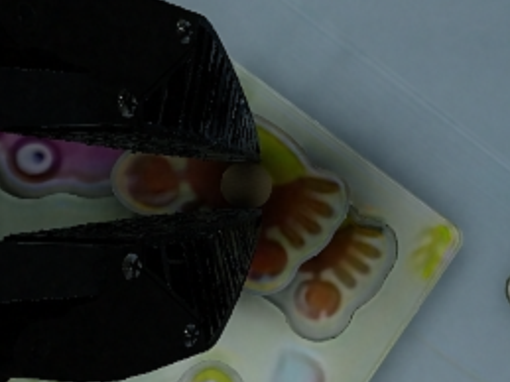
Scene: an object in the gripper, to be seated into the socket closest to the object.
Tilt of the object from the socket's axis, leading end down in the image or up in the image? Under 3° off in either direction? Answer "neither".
up

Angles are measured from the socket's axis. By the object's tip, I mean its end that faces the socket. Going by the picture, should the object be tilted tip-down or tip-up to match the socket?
tip-down

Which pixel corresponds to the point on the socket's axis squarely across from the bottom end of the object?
(296, 239)

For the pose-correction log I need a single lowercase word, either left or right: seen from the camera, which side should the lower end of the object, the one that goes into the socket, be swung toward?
right

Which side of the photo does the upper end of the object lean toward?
The right.

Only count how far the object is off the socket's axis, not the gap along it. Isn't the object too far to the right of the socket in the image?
No

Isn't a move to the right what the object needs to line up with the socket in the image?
Yes

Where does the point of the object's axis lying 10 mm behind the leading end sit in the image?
(237, 189)

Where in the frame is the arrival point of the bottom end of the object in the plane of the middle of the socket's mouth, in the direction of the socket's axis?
(237, 196)

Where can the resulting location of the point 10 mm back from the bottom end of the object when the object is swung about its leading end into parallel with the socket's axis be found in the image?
(235, 183)

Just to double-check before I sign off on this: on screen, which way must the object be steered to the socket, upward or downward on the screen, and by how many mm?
Downward, 14.0 mm

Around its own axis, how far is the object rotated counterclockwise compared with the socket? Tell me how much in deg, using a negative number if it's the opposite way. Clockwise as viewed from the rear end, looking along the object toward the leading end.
-1

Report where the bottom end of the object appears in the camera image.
(236, 189)

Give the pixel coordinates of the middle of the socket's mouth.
(293, 242)
